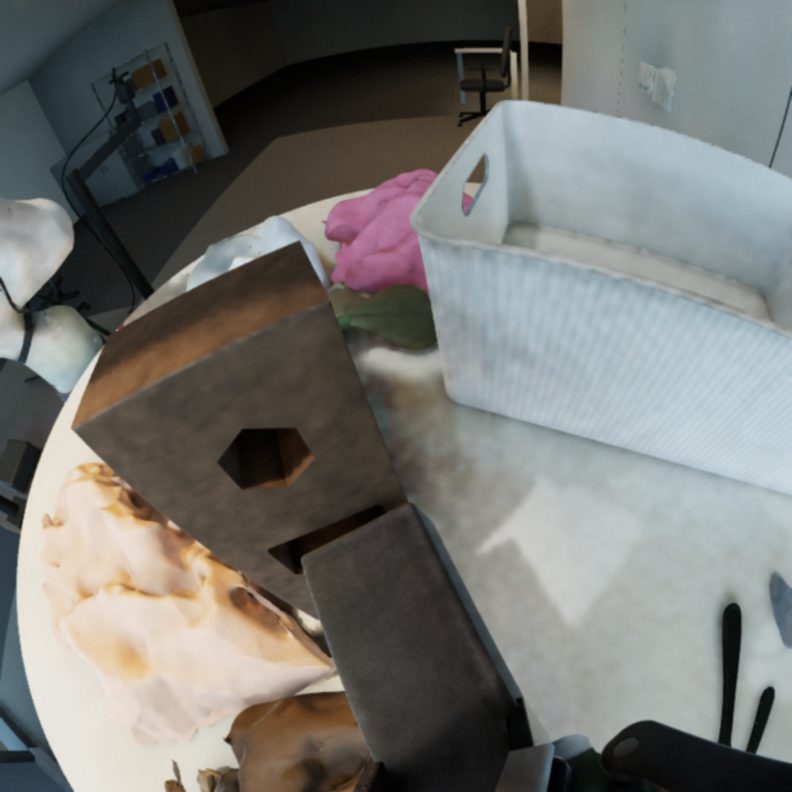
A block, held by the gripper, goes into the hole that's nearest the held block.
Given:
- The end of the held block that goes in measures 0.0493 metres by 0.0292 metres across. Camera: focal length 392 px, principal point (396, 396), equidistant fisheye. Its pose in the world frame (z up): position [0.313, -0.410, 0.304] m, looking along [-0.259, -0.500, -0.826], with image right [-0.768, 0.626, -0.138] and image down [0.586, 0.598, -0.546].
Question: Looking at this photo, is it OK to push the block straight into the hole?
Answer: No. Tilt the block's tail end 6° to the near side, pivoting on its leading end. Roll it 11° clockwise, as seen from its tail end. Move the block 13.5 mm left and 8.7 mm to the far side. Then guide it straight in.

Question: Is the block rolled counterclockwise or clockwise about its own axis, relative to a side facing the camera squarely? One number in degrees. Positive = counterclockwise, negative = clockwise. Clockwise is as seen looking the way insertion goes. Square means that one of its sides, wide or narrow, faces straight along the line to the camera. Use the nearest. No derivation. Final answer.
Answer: 17

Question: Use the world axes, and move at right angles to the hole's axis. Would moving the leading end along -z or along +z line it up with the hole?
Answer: -z

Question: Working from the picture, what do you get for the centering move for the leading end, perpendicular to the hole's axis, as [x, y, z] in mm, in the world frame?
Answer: [14.5, -2.9, -6.2]

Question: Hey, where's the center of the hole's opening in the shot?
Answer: (334, 543)

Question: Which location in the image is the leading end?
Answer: (367, 537)

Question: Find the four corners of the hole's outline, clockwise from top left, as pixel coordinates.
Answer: (264, 549), (380, 502), (397, 534), (296, 575)

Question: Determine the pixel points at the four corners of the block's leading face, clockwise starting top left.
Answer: (298, 555), (409, 497), (431, 518), (333, 568)

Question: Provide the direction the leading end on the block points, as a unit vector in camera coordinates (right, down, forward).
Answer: [-0.37, -0.67, 0.64]

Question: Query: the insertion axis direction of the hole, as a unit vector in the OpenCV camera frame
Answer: [-0.35, -0.61, 0.71]

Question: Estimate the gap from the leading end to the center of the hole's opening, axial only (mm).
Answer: 7.1 mm

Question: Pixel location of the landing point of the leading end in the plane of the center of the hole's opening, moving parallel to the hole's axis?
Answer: (362, 523)
